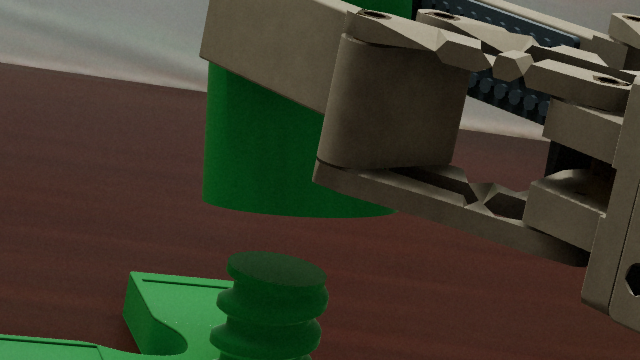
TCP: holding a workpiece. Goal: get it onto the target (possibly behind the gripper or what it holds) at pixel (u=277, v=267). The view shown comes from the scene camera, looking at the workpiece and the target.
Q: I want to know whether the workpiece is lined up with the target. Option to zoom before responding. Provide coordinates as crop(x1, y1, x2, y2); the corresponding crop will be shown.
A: crop(180, 60, 450, 330)
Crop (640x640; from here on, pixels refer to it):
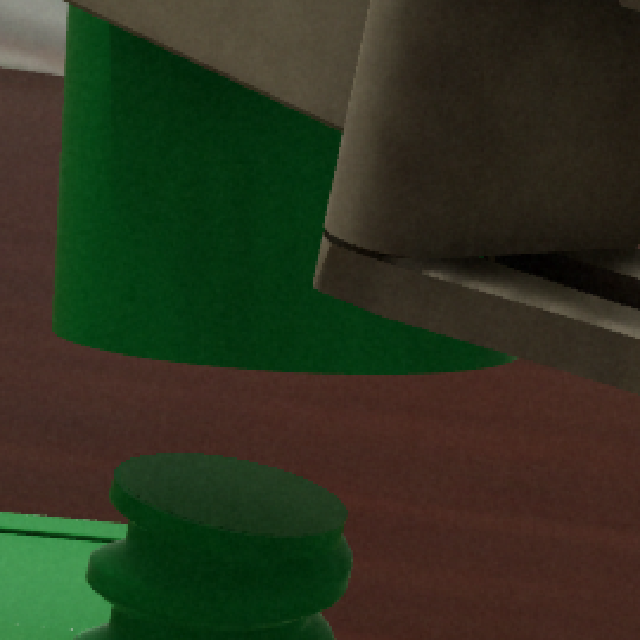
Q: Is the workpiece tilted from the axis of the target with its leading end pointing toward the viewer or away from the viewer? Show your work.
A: If it were straight, the workpiece would be seen about 74° from end-on
It's seen about 82° from end-on
Its top leans 82 - 74 = 8° away from the viewer, so its leading end points toward the viewer
=> Toward
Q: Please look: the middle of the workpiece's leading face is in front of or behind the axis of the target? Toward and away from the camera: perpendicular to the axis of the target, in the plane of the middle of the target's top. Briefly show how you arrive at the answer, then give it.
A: Leading end at (286, 339), target at (230, 492)
Gap along the axis ≈ 15.5 mm
Pushed straight on, it lands at (253, 501)
Its miss has a component of 4.3 px toward the viewer
Scale that way ≈ 3.37 px/mm
Offset = 4.3 / 3.37 = 1.3 mm
=> In front
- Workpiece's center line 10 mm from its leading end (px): (292, 228)
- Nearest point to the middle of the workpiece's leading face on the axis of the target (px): (262, 331)
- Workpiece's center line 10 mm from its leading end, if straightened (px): (307, 233)
